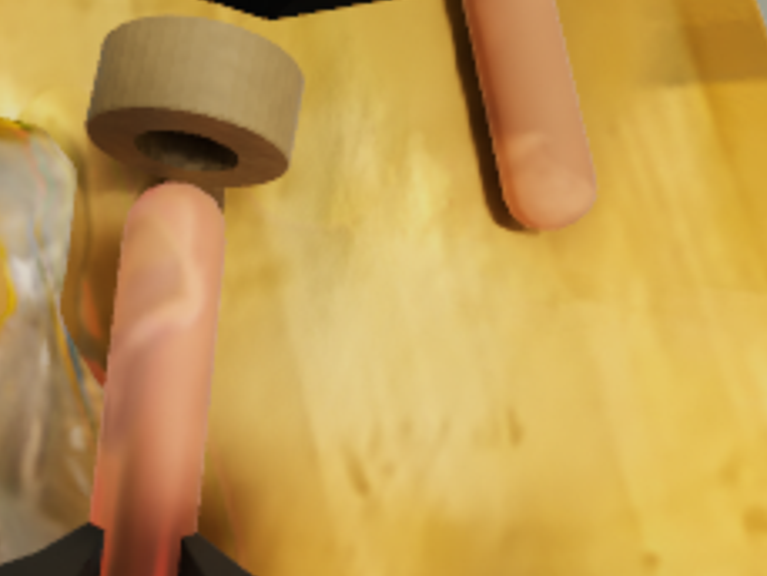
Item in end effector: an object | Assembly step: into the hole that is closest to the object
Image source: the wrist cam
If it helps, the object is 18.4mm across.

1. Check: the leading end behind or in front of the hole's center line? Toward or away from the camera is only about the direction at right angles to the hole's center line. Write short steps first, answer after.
Leading end at (180, 183), hole at (186, 152)
Gap along the axis ≈ 6.9 mm
Pushed straight in, it lands at (188, 147)
Its miss has a component of 5.3 px toward the viewer
Scale that way ≈ 1.84 px/mm
Offset = 5.3 / 1.84 = 2.9 mm
=> In front
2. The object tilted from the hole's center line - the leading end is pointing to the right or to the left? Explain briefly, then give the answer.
Leading end at (180, 183)
50 mm back along its center line: (150, 459)
If it were straight, that would be at (127, 456)
The difference has a component of 23.4 px to the right
At about 5.71 px/mm, that's 23.4 / 5.71 = 4.1 mm
Its back end leans asin(4.1 / 50) = 5° that way, so its leading end points to the left
=> Left
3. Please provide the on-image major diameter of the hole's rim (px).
107 px
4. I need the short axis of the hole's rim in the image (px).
36 px
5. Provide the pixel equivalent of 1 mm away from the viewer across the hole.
1.8
